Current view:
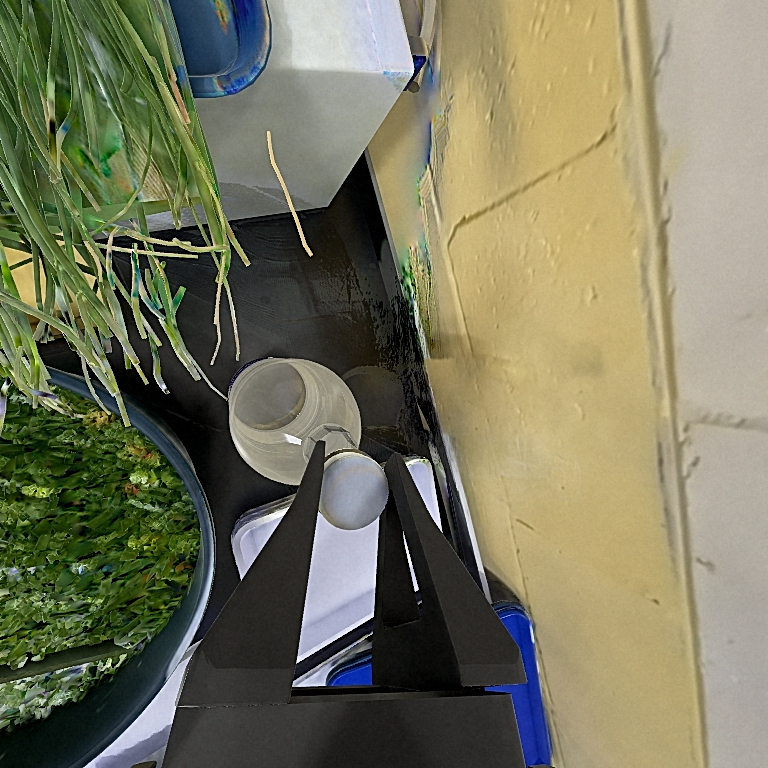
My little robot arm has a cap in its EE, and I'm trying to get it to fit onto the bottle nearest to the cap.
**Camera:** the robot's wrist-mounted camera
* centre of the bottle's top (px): (336, 454)
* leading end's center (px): (347, 484)
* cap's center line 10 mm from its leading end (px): (350, 488)
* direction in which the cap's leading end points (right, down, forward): [-0.27, 0.14, 0.95]
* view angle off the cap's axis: 13 degrees
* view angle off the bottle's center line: 25 degrees
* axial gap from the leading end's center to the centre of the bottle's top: 18.4 mm
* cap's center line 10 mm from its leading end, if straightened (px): (355, 493)
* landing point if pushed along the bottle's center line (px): (334, 471)
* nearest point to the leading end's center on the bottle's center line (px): (349, 466)
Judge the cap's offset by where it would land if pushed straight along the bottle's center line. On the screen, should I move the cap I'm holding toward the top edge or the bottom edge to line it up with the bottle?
top
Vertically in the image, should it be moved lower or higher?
Higher
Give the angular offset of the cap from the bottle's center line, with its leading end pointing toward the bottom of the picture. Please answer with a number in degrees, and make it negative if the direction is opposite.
13
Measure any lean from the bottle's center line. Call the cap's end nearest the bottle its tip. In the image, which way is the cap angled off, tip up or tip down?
Tip down
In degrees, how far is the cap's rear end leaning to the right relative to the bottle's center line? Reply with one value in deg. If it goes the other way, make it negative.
-10
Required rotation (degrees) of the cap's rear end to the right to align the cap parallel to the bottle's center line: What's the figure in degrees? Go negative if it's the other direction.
10
